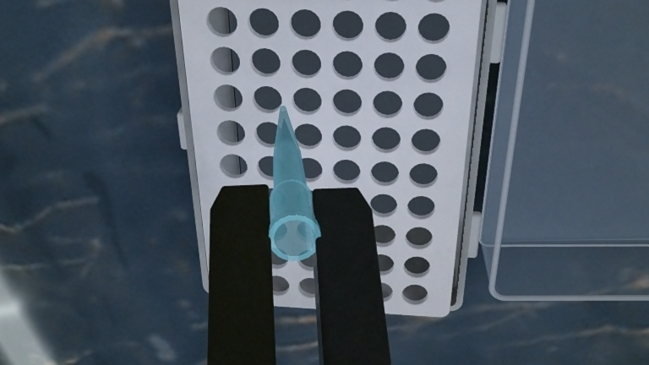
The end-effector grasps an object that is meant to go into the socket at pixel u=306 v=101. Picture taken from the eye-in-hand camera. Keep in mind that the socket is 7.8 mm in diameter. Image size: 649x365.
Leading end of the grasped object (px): [283, 108]
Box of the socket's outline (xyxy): [292, 87, 321, 114]
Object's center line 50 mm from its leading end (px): [290, 190]
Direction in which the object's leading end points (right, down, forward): [-0.08, -0.42, 0.90]
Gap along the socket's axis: 3.8 mm
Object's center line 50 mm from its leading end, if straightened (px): [244, 215]
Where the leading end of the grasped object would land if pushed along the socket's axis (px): [285, 102]
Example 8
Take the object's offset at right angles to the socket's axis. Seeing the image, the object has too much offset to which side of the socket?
The left
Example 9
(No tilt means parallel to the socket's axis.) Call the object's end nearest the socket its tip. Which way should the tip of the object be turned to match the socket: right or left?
Right
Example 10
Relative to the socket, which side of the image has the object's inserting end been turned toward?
Left
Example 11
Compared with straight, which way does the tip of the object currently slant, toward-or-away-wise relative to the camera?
Away from the camera
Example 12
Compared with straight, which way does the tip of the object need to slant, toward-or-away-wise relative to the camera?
Toward the camera
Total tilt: 12.8°
